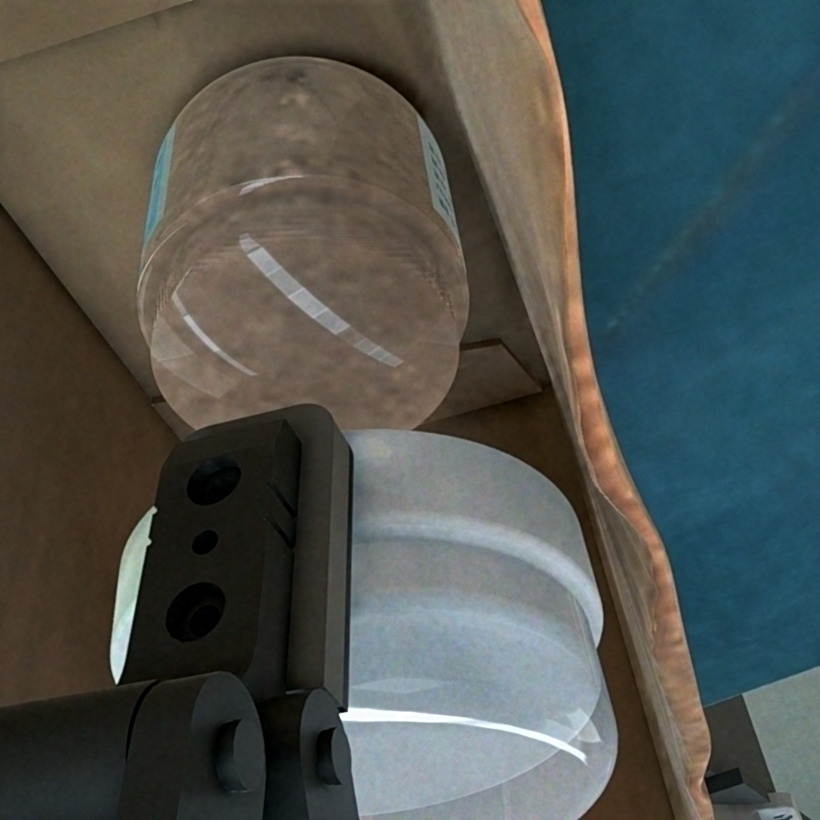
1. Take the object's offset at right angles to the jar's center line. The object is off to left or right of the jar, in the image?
Right
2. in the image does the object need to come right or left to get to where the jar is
left
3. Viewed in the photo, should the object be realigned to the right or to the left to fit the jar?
Left
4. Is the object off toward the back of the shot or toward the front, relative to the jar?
Toward the front
